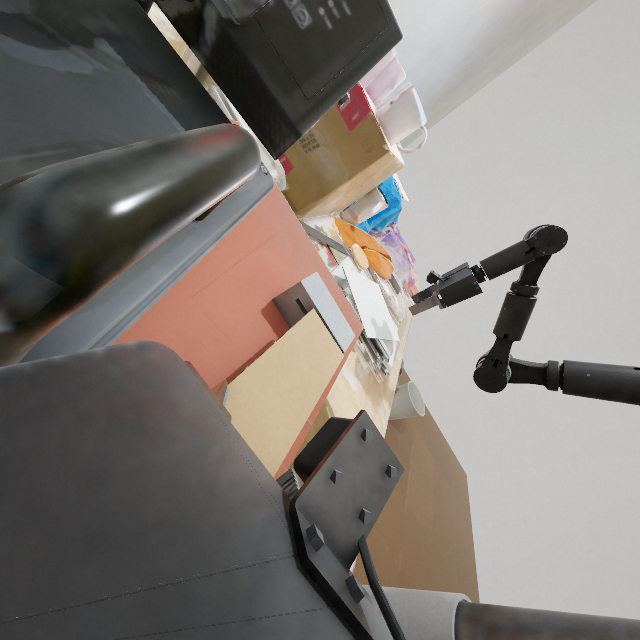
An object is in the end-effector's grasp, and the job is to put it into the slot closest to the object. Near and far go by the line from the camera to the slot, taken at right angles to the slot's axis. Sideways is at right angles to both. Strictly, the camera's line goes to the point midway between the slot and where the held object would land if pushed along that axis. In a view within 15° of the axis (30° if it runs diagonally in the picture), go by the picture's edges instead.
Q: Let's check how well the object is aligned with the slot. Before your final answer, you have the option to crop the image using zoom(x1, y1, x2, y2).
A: zoom(200, 240, 410, 450)
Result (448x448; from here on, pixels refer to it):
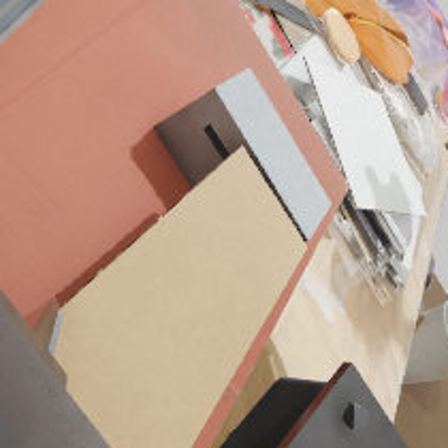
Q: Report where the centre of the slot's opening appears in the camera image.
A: (239, 178)
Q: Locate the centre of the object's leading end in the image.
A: (273, 198)
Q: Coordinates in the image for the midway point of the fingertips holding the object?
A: (96, 433)
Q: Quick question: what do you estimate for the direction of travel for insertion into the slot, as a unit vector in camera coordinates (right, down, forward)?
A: [0.36, -0.37, 0.86]
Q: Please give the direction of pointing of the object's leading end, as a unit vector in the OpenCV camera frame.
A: [0.36, -0.37, 0.86]
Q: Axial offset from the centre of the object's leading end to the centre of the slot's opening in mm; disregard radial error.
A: 7.3 mm
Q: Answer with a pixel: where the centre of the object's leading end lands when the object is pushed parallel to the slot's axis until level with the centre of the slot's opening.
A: (278, 192)
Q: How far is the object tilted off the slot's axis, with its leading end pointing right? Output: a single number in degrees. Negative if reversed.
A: -1
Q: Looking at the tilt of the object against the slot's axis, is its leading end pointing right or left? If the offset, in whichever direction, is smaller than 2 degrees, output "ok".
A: ok
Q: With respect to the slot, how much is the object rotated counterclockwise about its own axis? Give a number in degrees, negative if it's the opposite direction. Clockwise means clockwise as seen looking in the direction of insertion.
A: +1
